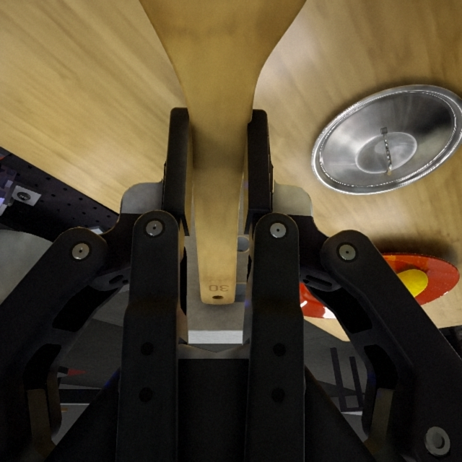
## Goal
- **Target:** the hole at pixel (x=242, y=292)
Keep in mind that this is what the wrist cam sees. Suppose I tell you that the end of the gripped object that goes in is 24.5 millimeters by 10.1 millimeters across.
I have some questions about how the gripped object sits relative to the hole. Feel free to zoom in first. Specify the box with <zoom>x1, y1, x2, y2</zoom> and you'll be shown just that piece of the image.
<zoom>150, 210, 290, 350</zoom>
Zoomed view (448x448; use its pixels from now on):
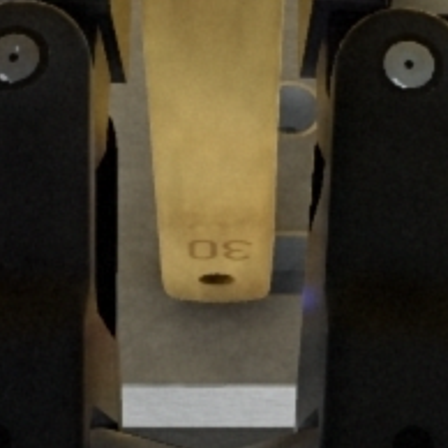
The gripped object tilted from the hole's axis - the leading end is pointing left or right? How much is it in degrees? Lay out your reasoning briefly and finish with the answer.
Leading end at (217,285)
50 mm back along its center line: (216,193)
If it were straight, that would be at (215,196)
The difference has a component of 1.2 px right
At about 5.09 px/mm, that's 1.2 / 5.09 = 0.2 mm
Its back end leans asin(0.2 / 50) = 0° that way
So: 0 degrees
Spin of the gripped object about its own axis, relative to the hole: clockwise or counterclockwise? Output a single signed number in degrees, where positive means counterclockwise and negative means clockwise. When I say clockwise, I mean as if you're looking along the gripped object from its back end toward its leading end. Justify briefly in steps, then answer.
Across its leading end, its midline runs from (184,285) to (250,286)
Matched to the hole, that would run from (184,285) to (250,285)
So it's rolled about 0°
So: 0
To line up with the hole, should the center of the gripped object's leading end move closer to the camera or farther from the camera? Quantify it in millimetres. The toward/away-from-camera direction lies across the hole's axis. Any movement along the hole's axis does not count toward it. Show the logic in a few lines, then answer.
Leading end at (217,285), hole at (294,265)
Gap along the axis ≈ 0.7 mm
Pushed straight in, it lands at (217,286)
Its miss has a component of 26.8 px closer to the camera
Scale that way ≈ 4.0 px/mm
Offset = 26.8 / 4.0 = 6.7 mm
So: farther, 6.7 mm
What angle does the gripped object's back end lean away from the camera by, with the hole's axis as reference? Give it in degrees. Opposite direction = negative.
1
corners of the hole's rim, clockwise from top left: (233,235), (353,236), (356,295), (233,294)
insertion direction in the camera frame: [-0.03, 0.52, 0.85]
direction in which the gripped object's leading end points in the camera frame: [-0.03, 0.54, 0.84]
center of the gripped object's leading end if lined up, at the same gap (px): (294,263)
